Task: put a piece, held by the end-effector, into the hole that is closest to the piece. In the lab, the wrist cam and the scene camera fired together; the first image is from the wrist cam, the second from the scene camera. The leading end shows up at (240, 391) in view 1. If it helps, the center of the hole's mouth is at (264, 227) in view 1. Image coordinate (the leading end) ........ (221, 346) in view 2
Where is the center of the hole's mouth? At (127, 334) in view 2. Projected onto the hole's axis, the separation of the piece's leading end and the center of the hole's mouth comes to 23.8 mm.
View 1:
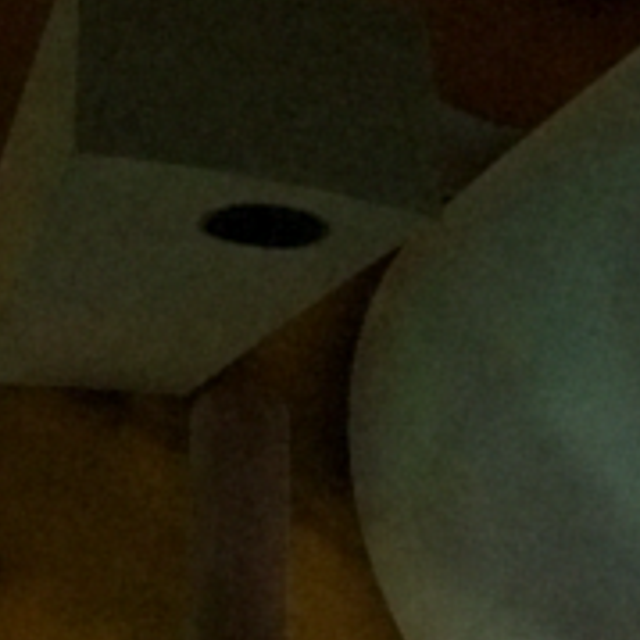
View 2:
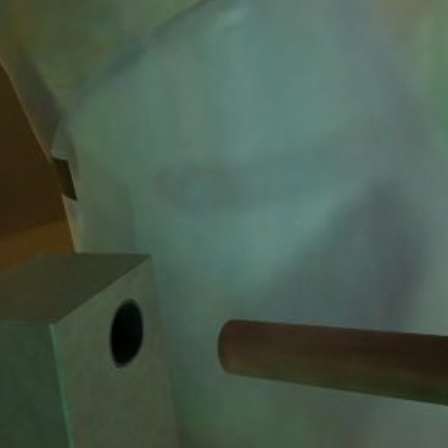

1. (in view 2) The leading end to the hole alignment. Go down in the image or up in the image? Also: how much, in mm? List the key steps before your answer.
Leading end at (221, 346), hole at (127, 334)
Gap along the axis ≈ 23.8 mm
Pushed straight in, it lands at (119, 335)
Its miss has a component of 2.3 px down in the image
Scale that way ≈ 4.59 px/mm
Offset = 2.3 / 4.59 = 0.5 mm
So: 0.5 mm up
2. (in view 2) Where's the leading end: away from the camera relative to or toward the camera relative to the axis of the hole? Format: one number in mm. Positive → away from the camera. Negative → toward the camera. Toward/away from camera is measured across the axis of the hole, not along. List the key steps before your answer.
View 2: leading end at (221, 346), hole at (127, 334)
View 1: leading end at (240, 391), hole at (264, 227)
Let g be the gap along the axis, d the offset away from view 2's camera, and s the offset downward in view 2
s ≈ 0.5 mm
In view 2 it looks 19.1 mm out along the axis: 0.88 g + 0.48 d = 19.1
In view 1 it looks -2.9 mm across the axis (right is positive): 0.67 d - 0.74 s = -2.9
Solving: g = 23.8 mm, d = -3.8 mm
So: -3.8
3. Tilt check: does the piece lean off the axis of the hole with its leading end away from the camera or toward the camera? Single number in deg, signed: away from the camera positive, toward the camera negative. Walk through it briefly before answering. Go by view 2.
If it were straight, the piece would be seen about 70° from end-on
It's seen about 70° from end-on
Its tail end leans 70 - 70 = 0°
So: 0
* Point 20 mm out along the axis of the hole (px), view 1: (264, 368)
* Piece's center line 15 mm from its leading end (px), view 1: (241, 508)
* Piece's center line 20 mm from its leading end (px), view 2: (327, 356)
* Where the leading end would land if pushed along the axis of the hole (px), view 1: (240, 219)
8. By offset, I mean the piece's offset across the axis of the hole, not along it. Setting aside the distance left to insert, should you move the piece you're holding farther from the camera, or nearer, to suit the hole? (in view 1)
Farther
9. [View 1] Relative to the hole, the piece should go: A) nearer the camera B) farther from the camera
B
